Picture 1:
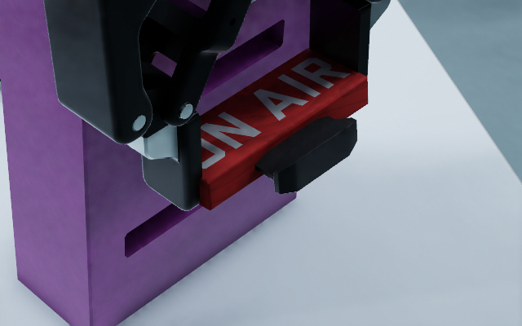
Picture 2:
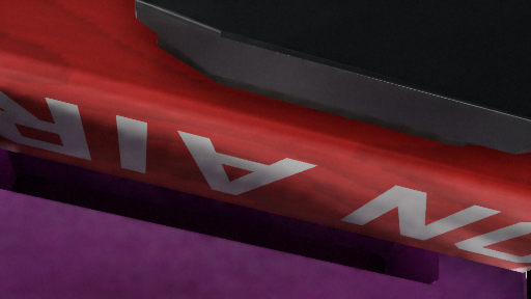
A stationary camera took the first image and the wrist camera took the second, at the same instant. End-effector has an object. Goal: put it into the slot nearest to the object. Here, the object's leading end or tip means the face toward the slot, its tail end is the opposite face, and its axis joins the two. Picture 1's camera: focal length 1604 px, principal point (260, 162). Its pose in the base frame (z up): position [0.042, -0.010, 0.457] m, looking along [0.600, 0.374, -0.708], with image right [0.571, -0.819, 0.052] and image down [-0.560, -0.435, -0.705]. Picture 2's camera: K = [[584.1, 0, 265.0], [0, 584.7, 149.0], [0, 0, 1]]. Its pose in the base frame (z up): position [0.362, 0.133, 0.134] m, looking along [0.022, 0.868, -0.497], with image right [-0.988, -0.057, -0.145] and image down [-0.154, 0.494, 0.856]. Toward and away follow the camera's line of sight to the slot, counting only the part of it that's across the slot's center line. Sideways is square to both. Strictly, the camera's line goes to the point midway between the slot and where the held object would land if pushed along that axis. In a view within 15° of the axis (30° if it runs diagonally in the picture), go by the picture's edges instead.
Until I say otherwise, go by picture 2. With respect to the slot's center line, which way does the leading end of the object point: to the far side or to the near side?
Far side
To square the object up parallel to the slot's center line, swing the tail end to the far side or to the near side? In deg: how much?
Far side, 9°
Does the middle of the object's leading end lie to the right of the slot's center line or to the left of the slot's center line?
Right
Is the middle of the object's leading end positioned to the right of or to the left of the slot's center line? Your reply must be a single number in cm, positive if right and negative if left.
0.5
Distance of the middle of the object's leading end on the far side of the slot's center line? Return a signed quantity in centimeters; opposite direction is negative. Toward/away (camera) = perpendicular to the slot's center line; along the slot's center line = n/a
-0.1
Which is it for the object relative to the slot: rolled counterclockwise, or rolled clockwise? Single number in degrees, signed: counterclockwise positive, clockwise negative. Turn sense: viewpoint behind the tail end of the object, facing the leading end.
0
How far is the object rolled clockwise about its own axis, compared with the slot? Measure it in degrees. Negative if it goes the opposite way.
0
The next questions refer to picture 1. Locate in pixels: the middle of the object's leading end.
(231, 108)
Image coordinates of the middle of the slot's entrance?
(206, 80)
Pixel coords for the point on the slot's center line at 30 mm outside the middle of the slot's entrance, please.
(270, 126)
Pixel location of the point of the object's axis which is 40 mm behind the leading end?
(320, 157)
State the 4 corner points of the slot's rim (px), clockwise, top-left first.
(123, 118), (284, 17), (282, 45), (123, 146)
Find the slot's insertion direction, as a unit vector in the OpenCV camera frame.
[-0.71, -0.52, 0.47]
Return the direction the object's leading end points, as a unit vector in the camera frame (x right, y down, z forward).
[-0.71, -0.40, 0.58]
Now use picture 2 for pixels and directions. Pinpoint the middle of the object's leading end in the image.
(277, 171)
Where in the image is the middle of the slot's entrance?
(222, 199)
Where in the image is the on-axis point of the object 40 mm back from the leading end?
(400, 16)
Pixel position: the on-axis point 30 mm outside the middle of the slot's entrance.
(263, 99)
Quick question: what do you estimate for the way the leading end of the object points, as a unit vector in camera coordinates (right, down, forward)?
[-0.20, 0.31, 0.93]
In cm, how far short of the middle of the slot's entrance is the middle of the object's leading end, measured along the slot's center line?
1.7 cm
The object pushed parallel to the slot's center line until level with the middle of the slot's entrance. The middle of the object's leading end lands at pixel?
(251, 217)
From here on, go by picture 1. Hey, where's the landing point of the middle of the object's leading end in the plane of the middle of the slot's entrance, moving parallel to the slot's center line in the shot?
(195, 83)
